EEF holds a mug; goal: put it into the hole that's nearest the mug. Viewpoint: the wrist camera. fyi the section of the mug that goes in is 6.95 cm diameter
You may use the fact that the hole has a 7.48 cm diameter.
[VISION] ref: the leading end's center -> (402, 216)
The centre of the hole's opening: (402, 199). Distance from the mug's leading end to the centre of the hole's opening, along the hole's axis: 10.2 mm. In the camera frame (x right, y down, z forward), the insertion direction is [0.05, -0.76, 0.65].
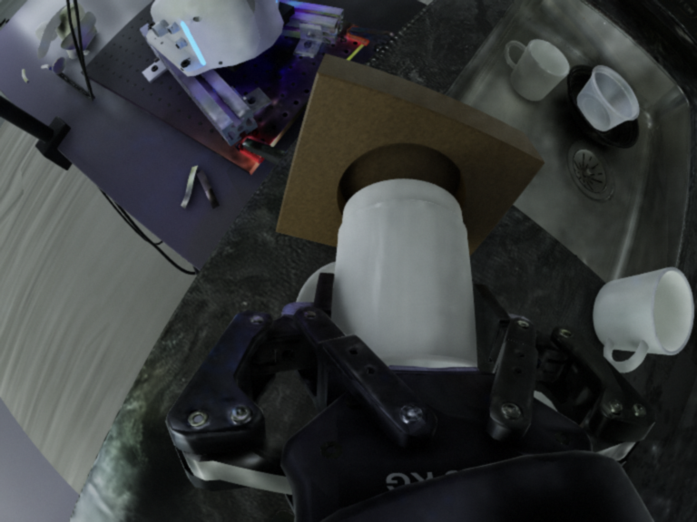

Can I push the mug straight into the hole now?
No. Swing the mug's rear end 4° right and 12° closer to the camera, pivoting on its leading end. Shift the mug 4 mm closer to the camera. Then guide it straight in.

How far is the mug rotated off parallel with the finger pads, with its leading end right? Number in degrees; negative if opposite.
+1
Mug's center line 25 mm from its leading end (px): (402, 255)
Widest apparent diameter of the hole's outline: 129 px
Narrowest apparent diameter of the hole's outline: 101 px
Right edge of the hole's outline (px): (465, 194)
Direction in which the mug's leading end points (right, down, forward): [0.07, -0.88, 0.47]
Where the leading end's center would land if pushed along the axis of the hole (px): (401, 205)
